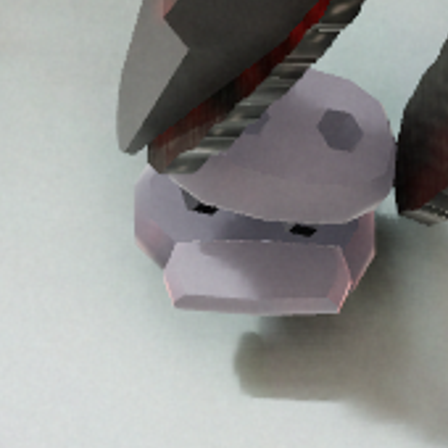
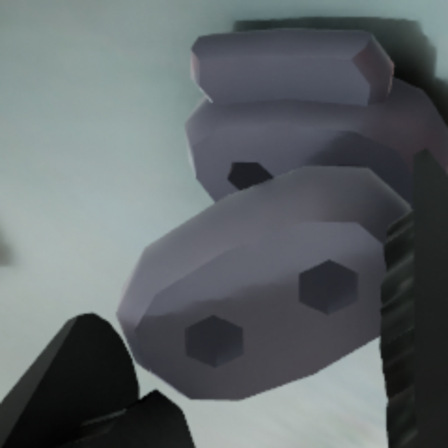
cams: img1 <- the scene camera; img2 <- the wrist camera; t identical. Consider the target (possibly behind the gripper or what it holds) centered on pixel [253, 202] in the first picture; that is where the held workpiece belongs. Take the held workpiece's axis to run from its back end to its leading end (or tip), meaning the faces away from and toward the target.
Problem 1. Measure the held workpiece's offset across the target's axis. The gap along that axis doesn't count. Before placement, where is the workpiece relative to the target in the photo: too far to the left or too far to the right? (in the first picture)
It's too far to the right.
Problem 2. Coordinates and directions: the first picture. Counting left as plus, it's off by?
-0.7 mm
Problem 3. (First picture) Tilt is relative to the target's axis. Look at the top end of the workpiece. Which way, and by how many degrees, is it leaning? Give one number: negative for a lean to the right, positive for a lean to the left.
-25°
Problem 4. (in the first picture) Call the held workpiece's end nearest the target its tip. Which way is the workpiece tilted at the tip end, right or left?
Left
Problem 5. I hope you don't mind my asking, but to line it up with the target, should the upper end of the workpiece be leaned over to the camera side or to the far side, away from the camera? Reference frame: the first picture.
Camera side
